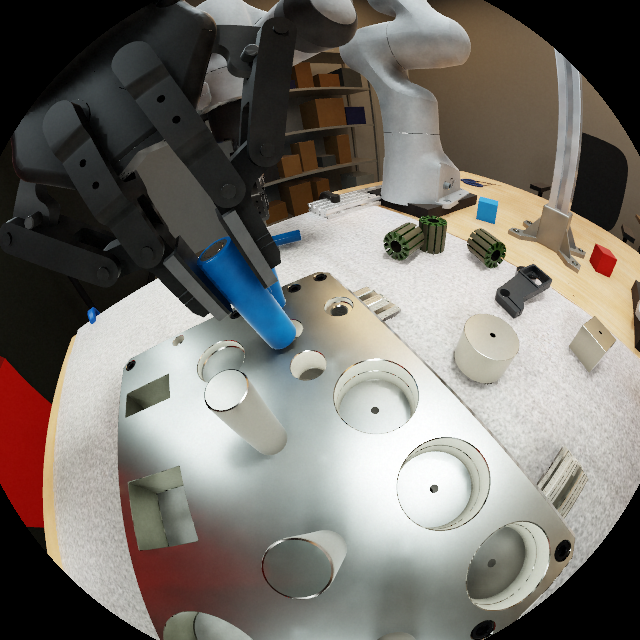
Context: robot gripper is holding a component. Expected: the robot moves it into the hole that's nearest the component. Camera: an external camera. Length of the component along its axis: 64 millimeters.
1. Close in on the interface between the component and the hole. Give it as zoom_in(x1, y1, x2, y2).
zoom_in(150, 200, 360, 410)
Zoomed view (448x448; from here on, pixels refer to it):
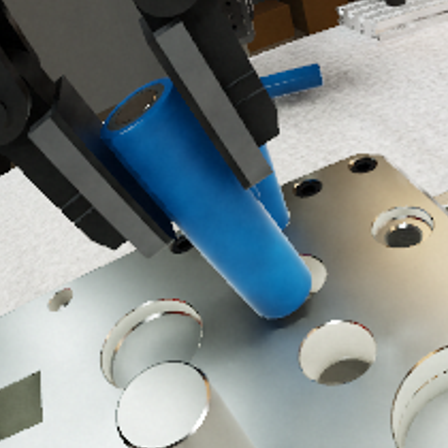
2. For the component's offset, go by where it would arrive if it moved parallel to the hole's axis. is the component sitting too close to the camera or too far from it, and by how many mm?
too close to the camera, 6.8 mm
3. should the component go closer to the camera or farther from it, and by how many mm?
farther from the camera, 6.8 mm
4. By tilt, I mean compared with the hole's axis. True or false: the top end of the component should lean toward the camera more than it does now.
False
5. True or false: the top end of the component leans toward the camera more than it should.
True
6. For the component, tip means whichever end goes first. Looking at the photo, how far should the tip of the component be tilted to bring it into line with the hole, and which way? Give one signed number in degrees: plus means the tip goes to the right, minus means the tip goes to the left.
-14°
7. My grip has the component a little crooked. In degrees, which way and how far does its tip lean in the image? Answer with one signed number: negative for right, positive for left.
-14°
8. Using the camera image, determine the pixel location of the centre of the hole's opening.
[292, 277]
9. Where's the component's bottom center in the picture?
[282, 290]
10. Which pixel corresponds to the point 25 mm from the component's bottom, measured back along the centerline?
[233, 231]
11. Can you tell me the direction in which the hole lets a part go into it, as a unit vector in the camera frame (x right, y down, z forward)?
[0.15, 0.72, 0.68]
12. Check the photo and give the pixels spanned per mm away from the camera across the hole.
2.5
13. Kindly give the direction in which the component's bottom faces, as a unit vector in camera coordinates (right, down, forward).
[0.36, 0.60, 0.72]
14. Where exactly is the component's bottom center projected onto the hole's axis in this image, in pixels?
[289, 269]
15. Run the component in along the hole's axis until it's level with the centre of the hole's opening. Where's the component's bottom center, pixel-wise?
[285, 298]
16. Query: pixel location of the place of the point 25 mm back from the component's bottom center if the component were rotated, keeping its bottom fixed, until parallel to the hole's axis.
[256, 218]
